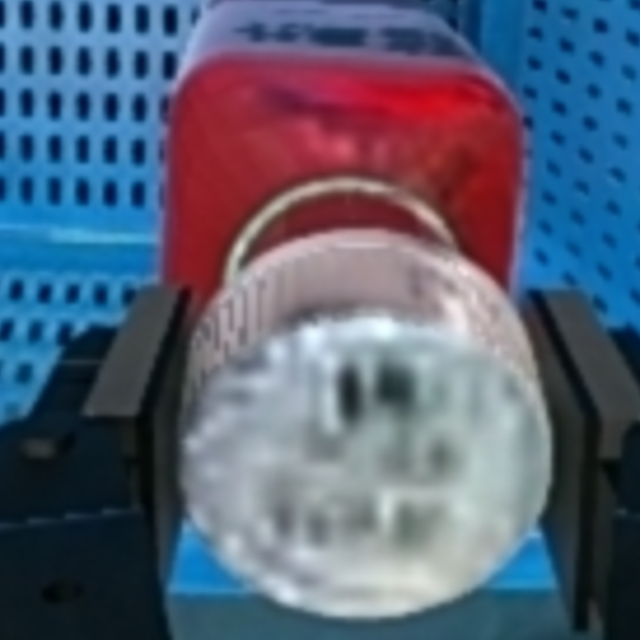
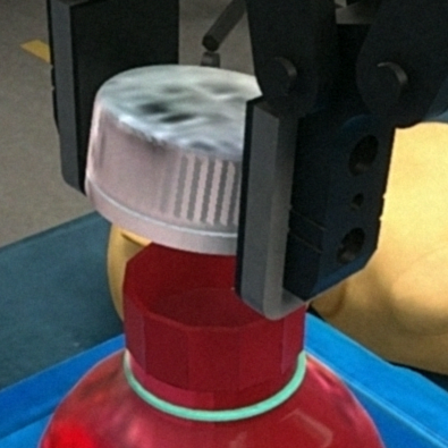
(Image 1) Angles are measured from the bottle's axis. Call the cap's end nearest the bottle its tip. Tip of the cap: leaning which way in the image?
Right
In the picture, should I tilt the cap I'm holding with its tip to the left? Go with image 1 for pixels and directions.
Yes
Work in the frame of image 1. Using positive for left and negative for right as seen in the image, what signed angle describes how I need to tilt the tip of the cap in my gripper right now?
3.5°
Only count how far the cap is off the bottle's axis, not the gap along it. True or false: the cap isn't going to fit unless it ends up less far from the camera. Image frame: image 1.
False
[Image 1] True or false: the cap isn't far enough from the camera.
True
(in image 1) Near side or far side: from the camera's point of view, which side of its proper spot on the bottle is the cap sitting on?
Near side
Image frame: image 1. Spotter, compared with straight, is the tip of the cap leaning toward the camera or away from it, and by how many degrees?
Toward the camera, 8.6°
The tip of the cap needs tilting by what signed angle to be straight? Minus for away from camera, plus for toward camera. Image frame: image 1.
-8.6°
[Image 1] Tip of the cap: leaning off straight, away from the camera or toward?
Toward
